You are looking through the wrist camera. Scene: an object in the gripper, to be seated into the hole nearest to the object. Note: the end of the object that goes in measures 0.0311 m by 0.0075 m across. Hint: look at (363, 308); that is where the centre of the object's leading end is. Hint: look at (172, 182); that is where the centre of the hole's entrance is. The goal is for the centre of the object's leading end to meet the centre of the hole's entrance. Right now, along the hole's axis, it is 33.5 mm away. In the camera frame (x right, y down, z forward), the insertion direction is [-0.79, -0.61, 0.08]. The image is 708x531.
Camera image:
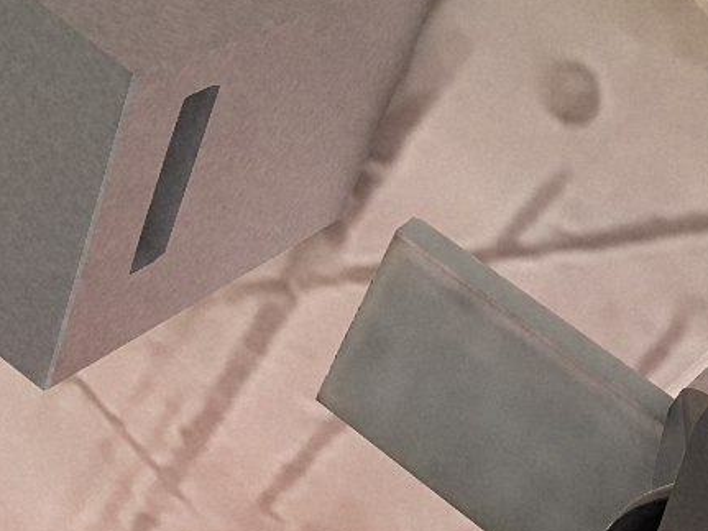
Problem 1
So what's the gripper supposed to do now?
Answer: Twist the object 3° counterclockwise, as seen from its back end. Shift the object 2.3 mm down in the image and 2.4 mm away from the camera. Then guide it straight in.
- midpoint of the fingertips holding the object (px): (643, 515)
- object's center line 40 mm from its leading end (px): (595, 480)
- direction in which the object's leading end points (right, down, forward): [-0.80, -0.60, 0.08]
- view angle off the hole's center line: 66°
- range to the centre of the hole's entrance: 21.3 cm
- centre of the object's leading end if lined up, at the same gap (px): (356, 324)
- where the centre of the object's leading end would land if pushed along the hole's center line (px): (176, 165)
